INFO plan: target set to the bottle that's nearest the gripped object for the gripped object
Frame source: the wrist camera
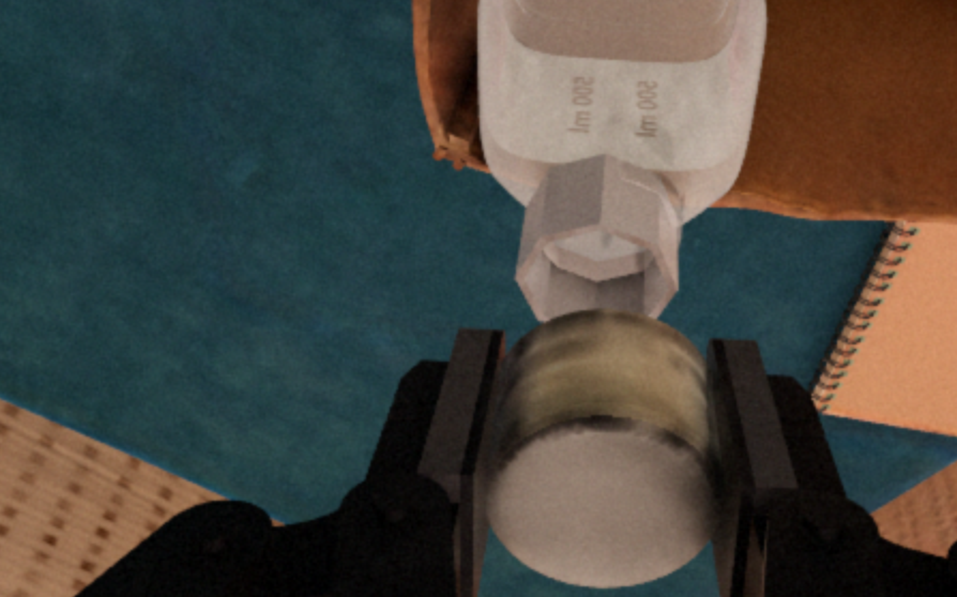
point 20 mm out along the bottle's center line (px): (590, 379)
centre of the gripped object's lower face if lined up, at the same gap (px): (589, 394)

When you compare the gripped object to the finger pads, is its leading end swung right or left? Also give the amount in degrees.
0°
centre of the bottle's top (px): (596, 284)
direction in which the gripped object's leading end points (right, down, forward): [0.02, -0.46, 0.89]
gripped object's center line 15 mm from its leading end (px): (603, 473)
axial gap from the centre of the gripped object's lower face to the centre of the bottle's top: 22.9 mm
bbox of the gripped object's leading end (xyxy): [494, 307, 715, 480]

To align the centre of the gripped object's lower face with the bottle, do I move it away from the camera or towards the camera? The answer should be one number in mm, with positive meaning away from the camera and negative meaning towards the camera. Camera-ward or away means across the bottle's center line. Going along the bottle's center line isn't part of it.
-0.5
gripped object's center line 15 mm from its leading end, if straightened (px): (600, 486)

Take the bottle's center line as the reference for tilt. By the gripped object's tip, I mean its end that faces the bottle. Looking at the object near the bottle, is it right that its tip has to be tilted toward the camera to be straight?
Yes

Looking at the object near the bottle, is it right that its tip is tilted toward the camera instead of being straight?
No

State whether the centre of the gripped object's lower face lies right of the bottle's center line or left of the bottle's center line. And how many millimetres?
2.1 mm right

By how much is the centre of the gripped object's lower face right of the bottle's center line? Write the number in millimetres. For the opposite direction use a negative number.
+2.1
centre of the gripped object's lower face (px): (604, 398)

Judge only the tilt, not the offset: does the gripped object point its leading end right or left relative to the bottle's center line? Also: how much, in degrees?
2° left
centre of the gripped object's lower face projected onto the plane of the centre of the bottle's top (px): (609, 287)
